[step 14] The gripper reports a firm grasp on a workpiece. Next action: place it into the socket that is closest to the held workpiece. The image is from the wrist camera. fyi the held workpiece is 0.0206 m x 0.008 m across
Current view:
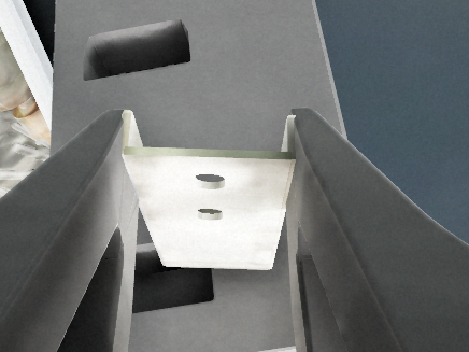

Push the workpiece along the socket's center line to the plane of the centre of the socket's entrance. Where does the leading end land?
(223, 259)
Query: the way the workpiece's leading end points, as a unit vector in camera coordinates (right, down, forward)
[-0.01, 0.43, 0.90]
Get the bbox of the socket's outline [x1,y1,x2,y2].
[81, 236, 213, 320]
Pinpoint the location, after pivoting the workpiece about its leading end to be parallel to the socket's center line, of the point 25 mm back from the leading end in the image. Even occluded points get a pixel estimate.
(191, 192)
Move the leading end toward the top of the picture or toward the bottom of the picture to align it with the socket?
down
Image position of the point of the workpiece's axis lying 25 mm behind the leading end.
(215, 206)
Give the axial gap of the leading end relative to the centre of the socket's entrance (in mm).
7
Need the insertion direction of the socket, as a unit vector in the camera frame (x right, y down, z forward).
[0.14, 0.51, 0.85]
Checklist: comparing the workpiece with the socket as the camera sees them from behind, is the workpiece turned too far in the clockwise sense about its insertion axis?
Yes
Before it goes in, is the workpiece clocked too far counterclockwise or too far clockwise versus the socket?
clockwise
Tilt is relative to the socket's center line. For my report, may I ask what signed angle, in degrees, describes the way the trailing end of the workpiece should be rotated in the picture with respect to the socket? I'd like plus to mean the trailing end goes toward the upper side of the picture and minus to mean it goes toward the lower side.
+6°
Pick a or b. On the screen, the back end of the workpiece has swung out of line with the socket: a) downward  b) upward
a
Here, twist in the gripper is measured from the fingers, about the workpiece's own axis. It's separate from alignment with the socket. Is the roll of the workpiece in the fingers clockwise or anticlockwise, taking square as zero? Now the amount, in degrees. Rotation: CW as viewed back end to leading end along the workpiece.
3 degrees clockwise
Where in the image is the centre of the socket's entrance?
(145, 276)
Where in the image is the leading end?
(218, 247)
